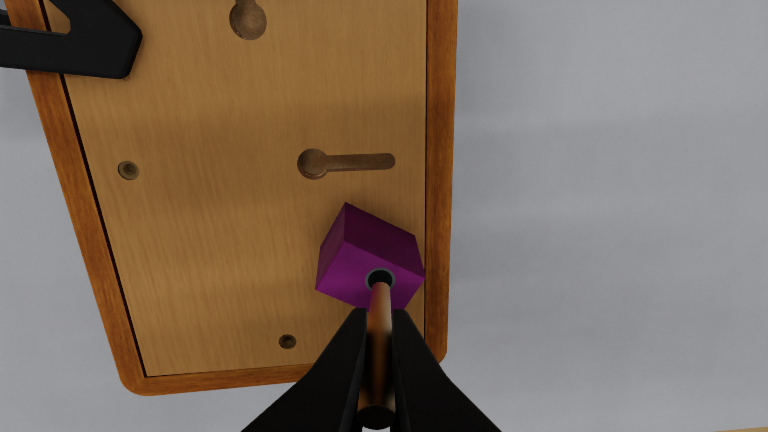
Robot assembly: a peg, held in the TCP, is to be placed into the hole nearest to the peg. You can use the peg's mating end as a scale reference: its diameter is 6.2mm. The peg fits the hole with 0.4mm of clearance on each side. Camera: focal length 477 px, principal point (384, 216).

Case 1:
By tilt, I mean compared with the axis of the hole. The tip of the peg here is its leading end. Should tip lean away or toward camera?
away
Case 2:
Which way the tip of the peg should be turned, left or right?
It should be turned to the left.
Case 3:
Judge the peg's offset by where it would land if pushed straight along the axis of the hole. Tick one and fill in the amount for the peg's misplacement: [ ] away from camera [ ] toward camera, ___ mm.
Toward camera, 0.8 mm
